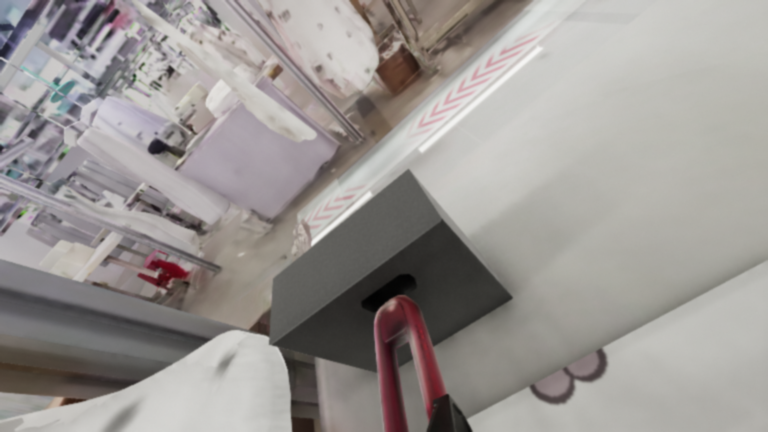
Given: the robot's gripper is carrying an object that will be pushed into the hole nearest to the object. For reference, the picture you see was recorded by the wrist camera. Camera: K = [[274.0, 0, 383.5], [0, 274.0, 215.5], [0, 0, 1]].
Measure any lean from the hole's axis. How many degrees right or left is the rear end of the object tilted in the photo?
6° left.
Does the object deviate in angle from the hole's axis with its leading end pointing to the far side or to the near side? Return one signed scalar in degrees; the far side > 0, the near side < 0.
6
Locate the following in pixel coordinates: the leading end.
[393, 301]
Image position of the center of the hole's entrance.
[390, 294]
